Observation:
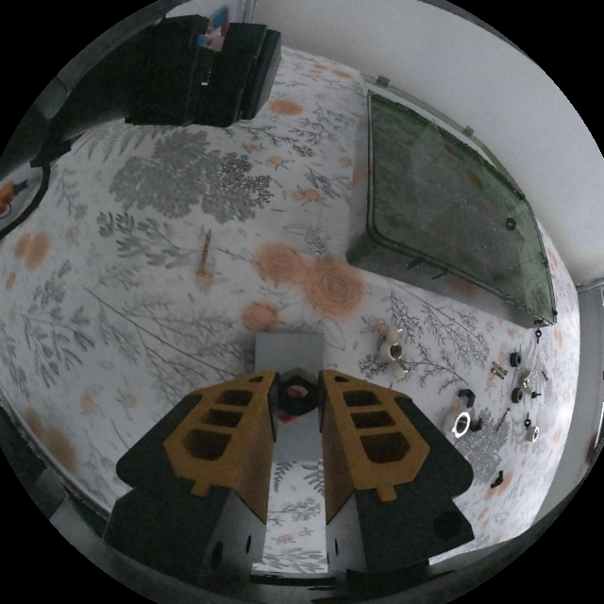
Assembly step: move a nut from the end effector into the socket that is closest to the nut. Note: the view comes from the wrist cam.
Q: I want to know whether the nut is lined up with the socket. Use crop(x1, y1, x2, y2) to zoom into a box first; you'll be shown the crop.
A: crop(230, 280, 410, 460)
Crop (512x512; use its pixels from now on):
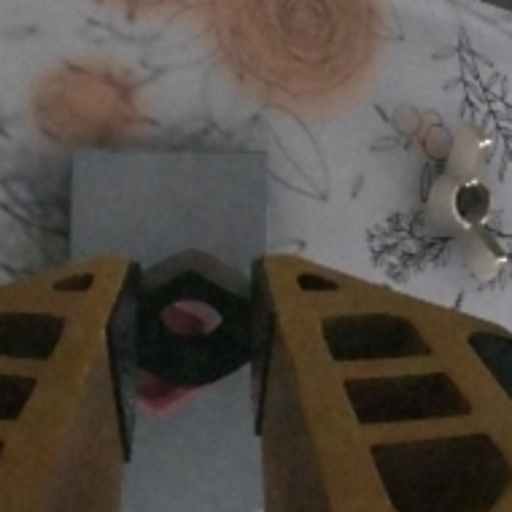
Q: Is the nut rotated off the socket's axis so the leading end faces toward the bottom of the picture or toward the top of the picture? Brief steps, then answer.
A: Leading end at [191, 304]
10 mm back along its center line: [190, 334]
If it were straight, that would be at [204, 314]
The difference has a component of 20.3 px toward the bottom of the picture
At about 6.87 px/mm, that's 20.3 / 6.87 = 3.0 mm
Its tail end leans asin(3.0 / 10) = 17° that way, so its leading end points toward the top of the picture
Answer: Up
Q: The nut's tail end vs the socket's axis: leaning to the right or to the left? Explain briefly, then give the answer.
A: Leading end at [191, 304]
10 mm back along its center line: [190, 334]
If it were straight, that would be at [204, 314]
The difference has a component of 14.1 px to the left
At about 7.03 px/mm, that's 14.1 / 7.03 = 2.0 mm
Its tail end leans asin(2.0 / 10) = 12° that way, so its leading end points to the right
Answer: Left
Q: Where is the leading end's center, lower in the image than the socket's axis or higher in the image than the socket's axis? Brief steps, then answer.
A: Leading end at [191, 304], socket at [157, 354]
Gap along the axis ≈ 33.4 mm
Pushed straight in, it lands at [161, 281]
Its miss has a component of 72.7 px toward the top of the picture
Scale that way ≈ 4.73 px/mm
Offset = 72.7 / 4.73 = 15.4 mm
Answer: Higher
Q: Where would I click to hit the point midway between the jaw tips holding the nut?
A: [192, 279]
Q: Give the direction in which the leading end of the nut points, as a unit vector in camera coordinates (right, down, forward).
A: [0.01, -0.08, 1.00]
